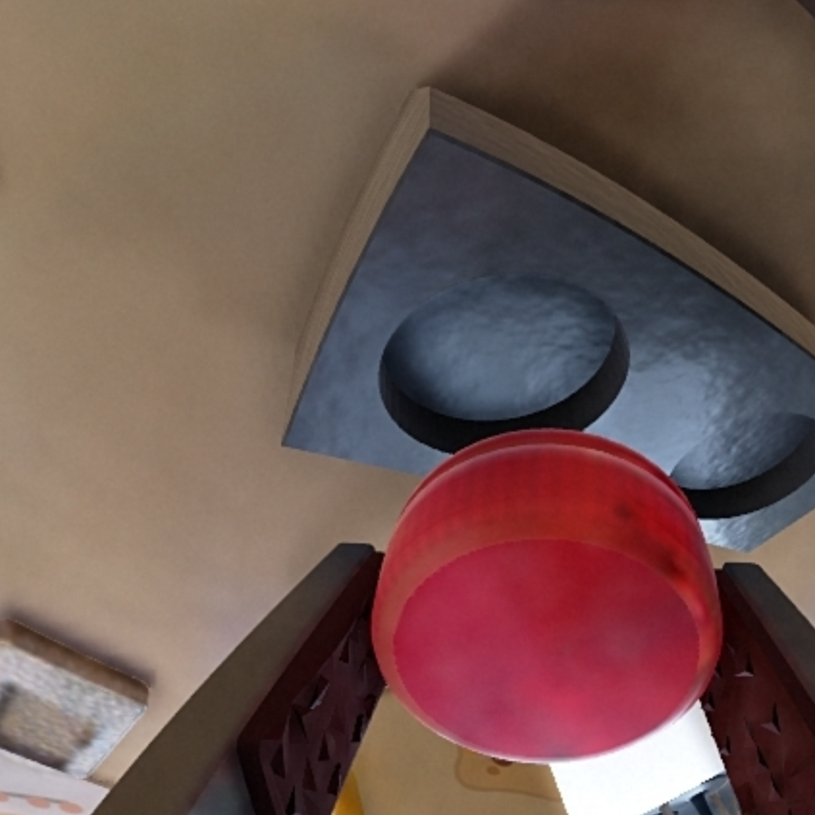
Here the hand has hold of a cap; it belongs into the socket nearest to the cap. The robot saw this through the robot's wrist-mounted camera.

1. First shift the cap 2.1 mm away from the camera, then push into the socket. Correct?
No. Tilt the cap's tail end 7.5 degrees right and 28.3 degrees away from the camera, pivoting on its leading end. Then make that move, and slide it straight in.
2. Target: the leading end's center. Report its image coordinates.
[548, 574]
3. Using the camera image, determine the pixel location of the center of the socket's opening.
[506, 379]
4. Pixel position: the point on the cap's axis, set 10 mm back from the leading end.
[547, 624]
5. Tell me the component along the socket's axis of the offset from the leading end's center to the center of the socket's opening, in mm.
38.9
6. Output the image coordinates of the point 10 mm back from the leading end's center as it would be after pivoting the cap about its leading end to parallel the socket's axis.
[562, 645]
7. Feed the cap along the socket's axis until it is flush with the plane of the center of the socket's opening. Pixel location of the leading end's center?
[509, 369]
